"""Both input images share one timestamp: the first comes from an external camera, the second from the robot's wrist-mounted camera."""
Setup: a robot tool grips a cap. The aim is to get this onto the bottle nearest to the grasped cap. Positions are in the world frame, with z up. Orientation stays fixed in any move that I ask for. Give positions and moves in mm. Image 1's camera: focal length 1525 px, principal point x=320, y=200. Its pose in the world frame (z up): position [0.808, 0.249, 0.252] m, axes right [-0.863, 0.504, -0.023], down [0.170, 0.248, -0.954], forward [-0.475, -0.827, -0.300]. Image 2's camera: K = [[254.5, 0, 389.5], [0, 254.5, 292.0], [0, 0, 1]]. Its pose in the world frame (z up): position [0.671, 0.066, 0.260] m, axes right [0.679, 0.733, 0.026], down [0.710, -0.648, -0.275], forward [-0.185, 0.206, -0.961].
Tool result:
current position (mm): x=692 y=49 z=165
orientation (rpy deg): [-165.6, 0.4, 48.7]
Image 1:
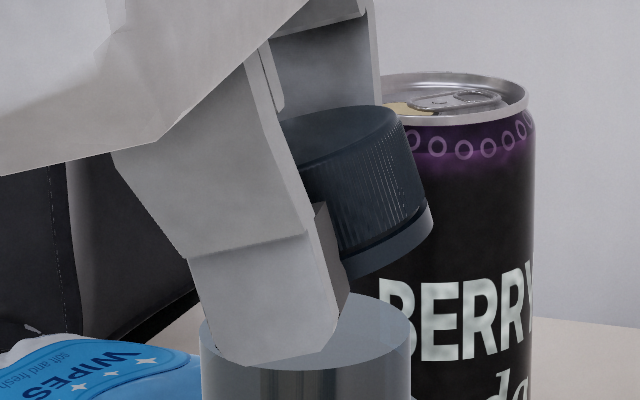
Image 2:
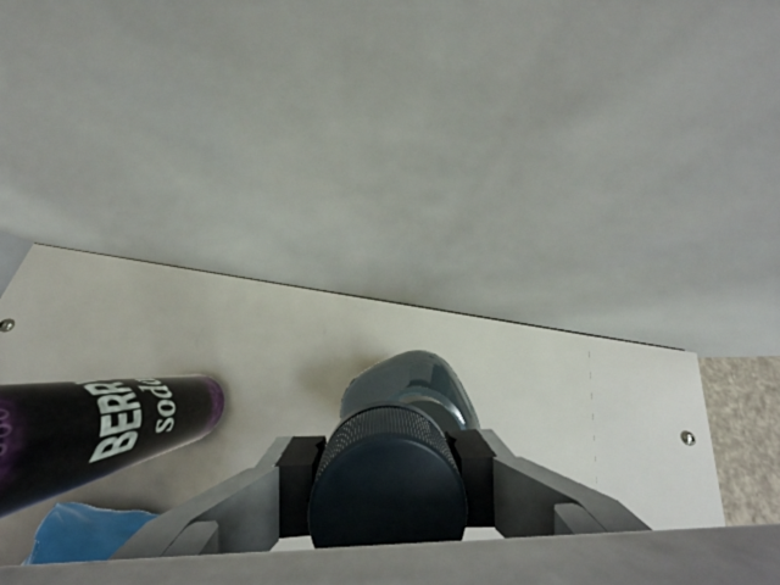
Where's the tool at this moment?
x=692 y=49 z=165
